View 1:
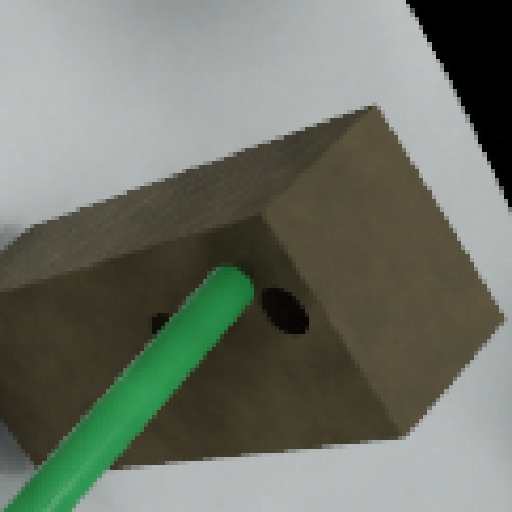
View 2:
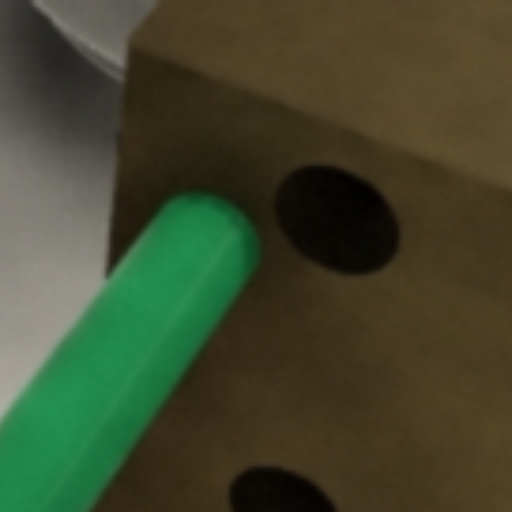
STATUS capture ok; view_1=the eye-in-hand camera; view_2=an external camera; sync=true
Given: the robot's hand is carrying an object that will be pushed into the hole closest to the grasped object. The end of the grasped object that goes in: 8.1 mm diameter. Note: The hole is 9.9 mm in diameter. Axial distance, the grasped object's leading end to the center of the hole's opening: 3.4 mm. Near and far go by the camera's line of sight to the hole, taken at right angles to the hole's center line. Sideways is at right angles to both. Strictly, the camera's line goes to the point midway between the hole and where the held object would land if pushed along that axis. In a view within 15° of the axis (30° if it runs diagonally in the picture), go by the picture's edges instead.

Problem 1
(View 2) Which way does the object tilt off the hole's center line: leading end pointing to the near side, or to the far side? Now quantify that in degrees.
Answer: Far side, 6 deg
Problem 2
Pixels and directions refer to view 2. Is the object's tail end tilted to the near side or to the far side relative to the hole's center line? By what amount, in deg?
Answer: Near side, 6 deg
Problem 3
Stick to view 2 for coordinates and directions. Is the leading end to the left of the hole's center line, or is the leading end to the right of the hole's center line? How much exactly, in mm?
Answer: Left, 7 mm
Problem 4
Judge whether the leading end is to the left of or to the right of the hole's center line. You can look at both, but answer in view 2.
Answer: Left
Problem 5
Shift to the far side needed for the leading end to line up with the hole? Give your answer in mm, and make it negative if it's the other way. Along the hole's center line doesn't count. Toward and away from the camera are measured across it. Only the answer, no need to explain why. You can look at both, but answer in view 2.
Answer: -6
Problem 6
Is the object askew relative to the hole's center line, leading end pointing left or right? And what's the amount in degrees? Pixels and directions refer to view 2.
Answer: Left, 1 deg
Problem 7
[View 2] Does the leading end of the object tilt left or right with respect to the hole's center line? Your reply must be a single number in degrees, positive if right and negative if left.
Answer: -1
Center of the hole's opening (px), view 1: (284, 311)
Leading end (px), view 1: (233, 284)
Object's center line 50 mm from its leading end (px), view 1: (62, 483)
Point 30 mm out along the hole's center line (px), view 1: (175, 422)
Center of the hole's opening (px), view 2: (337, 221)
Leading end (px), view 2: (208, 239)
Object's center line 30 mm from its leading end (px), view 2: (45, 469)
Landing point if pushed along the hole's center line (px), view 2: (226, 215)
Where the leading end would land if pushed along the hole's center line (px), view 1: (245, 273)
